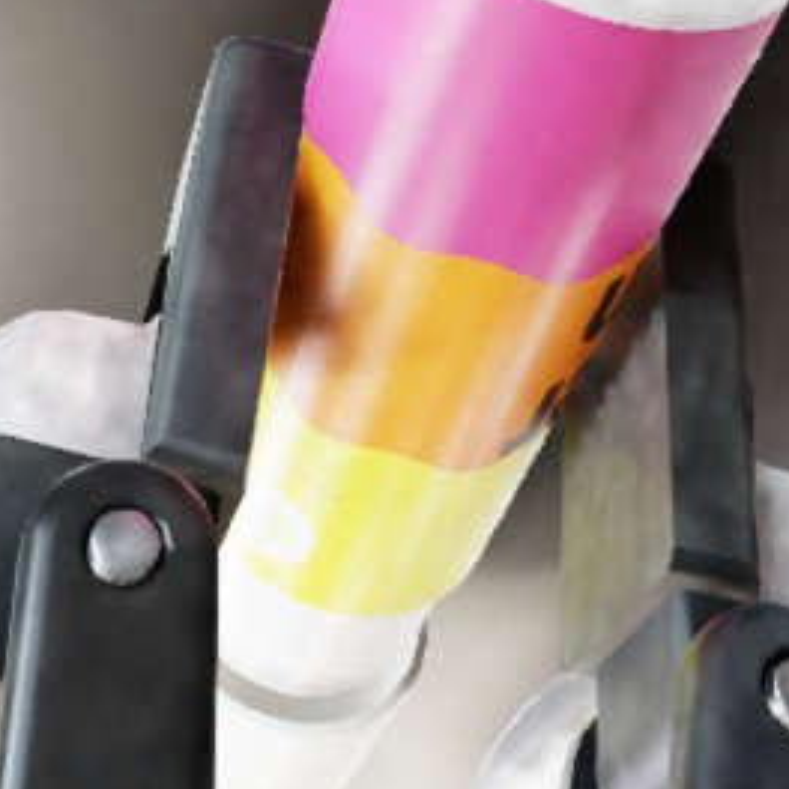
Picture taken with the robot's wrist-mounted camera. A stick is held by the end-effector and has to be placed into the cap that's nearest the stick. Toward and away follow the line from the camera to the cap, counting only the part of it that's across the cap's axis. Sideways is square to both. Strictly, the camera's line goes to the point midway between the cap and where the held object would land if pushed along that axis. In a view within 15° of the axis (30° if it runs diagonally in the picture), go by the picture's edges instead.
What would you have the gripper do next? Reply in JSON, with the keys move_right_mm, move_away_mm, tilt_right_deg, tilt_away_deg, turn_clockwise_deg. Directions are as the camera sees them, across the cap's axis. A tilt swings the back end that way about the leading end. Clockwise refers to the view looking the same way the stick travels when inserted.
{"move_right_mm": 0.0, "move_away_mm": 0.0, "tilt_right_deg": 2, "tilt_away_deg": 0, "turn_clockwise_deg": 0}
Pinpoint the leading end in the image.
x=294, y=588
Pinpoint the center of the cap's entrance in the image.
x=292, y=592
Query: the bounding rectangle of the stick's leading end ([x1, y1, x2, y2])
[183, 490, 403, 699]
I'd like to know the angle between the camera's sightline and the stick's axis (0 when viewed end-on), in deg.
34°
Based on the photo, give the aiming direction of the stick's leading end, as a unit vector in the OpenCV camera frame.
[-0.20, 0.76, 0.62]
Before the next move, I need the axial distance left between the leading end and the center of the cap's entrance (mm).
1 mm
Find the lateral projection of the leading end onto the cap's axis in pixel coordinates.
x=294, y=589
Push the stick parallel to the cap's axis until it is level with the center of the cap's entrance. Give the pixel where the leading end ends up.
x=292, y=592
